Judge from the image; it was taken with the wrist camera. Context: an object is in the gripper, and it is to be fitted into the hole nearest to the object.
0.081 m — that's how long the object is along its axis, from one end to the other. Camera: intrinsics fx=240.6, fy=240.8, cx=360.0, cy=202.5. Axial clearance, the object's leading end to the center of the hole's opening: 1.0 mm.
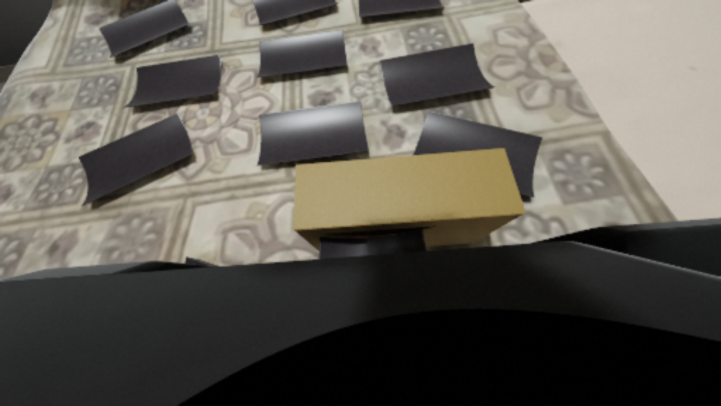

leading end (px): (370, 235)
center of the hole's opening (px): (378, 232)
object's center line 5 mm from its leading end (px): (371, 245)
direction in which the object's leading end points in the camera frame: [-0.05, -0.86, 0.50]
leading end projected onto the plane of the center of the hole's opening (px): (370, 233)
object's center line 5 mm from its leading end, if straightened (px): (371, 245)
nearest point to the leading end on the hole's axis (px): (378, 234)
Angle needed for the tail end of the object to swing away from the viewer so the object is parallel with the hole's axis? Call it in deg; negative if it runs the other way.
+8
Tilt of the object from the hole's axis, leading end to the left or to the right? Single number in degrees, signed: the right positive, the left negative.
0
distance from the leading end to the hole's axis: 4 mm
